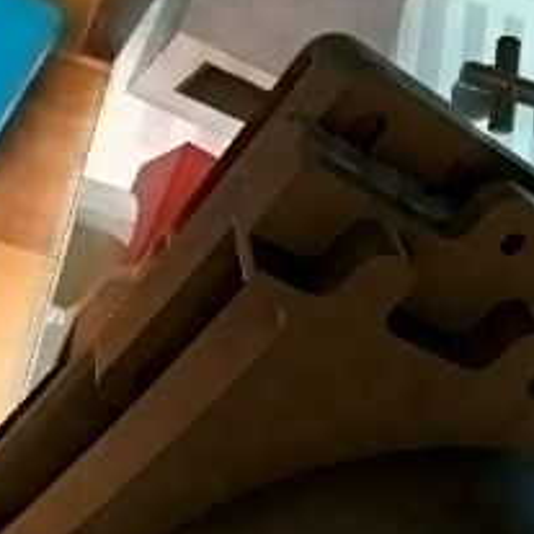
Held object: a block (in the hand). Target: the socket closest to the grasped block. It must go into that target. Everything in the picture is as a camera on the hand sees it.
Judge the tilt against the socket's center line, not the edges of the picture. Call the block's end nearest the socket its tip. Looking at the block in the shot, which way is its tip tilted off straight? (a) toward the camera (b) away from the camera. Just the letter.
b
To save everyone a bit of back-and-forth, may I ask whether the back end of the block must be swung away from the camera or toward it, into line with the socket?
Away
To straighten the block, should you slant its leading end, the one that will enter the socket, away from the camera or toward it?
toward
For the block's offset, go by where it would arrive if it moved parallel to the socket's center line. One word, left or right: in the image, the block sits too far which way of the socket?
left
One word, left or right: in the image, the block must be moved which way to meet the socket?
right
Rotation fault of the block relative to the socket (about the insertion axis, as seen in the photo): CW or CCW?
CW
